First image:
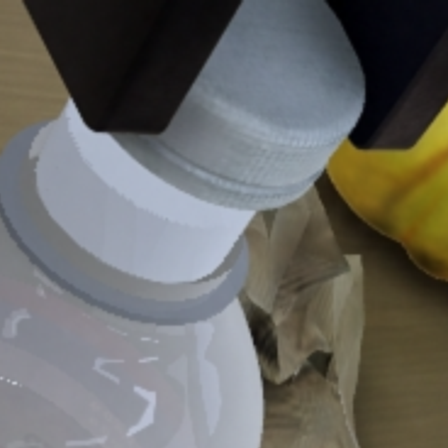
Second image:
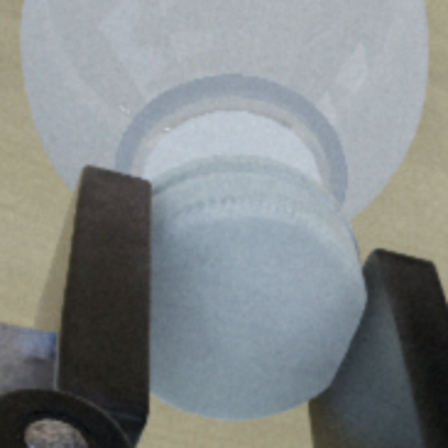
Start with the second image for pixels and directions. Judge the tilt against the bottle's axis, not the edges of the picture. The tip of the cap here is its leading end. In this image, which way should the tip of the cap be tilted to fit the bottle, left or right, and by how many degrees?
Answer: Right, 2 degrees

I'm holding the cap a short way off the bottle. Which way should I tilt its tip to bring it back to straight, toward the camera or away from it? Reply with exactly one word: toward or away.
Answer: toward

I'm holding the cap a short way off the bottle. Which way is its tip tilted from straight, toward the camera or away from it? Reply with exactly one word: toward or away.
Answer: away
